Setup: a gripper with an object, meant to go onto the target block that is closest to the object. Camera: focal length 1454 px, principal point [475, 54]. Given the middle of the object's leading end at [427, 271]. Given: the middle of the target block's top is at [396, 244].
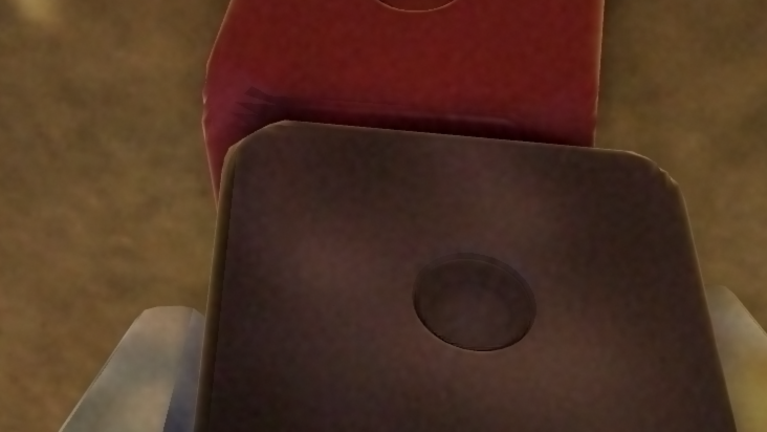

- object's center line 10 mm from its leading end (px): [431, 366]
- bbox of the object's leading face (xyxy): [210, 102, 676, 406]
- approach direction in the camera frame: [0.11, -0.65, 0.76]
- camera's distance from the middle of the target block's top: 12.7 cm
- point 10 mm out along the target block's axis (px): [377, 336]
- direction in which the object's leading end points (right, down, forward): [-0.05, -0.65, 0.76]
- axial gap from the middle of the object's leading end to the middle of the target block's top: 3.0 mm
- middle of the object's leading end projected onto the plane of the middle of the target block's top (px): [432, 245]
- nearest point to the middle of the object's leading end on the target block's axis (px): [390, 270]

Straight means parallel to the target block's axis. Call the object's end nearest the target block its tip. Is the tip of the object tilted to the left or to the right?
The tip is tilted to the left.

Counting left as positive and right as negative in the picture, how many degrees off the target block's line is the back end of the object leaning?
-9°

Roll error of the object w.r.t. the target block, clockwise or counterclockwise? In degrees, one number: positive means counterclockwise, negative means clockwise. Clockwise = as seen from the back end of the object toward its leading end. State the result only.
-10

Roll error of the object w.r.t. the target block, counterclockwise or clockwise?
clockwise

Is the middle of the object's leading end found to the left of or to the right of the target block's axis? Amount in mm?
3.1 mm right

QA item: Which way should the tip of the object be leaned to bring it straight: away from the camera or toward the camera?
The tip should be leaned 2° toward the camera.

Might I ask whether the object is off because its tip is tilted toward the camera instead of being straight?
No

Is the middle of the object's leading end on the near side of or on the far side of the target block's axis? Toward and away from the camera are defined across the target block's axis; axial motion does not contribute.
near side

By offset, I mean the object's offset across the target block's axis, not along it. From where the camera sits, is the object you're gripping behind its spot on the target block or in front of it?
In front
